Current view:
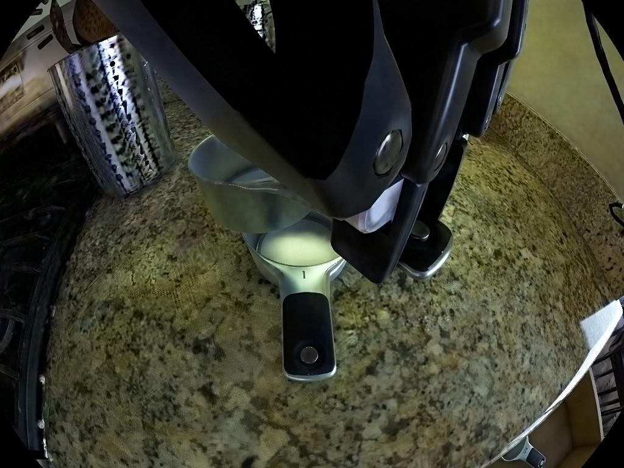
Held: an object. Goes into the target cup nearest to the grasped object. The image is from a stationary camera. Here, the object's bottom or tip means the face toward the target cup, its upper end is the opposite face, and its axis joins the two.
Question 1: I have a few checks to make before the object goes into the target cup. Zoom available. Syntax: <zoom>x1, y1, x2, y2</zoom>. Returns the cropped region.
<zoom>120, 110, 410, 400</zoom>
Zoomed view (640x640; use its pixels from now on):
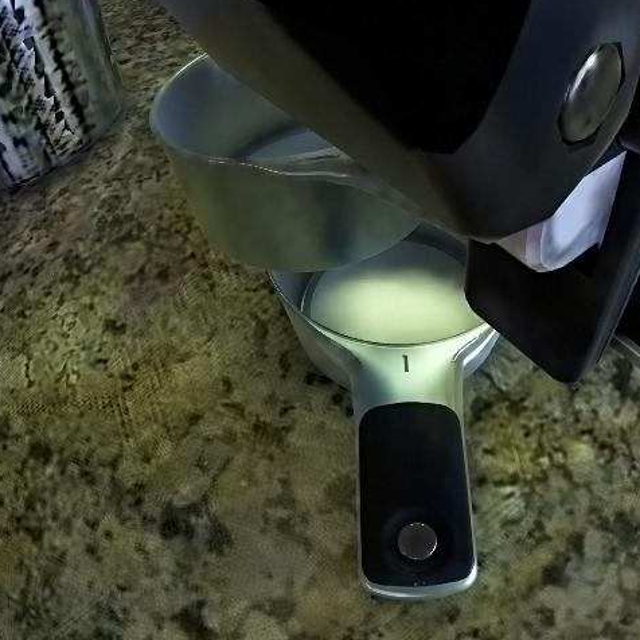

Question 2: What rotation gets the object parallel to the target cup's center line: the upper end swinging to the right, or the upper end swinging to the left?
right
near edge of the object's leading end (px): [312, 275]

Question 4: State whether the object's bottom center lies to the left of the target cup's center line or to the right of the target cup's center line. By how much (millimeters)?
23 mm left

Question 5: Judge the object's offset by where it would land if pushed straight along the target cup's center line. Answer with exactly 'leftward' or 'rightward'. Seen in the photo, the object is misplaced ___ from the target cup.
leftward
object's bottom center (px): [316, 186]
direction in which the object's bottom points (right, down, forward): [0.02, 0.68, 0.73]
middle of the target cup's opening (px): [399, 225]
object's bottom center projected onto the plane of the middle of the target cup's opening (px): [324, 241]
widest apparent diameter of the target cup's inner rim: 267 px
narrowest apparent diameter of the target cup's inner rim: 202 px

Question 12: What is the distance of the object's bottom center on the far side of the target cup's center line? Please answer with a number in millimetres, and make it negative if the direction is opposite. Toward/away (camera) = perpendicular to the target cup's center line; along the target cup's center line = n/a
-5

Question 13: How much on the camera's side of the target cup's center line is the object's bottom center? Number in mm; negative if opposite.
5
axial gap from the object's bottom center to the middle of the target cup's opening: 23 mm
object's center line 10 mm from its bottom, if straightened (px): [313, 158]
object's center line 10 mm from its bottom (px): [311, 156]

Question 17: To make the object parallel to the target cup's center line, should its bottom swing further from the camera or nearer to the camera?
further

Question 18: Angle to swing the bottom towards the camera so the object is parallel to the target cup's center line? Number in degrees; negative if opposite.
-5.6
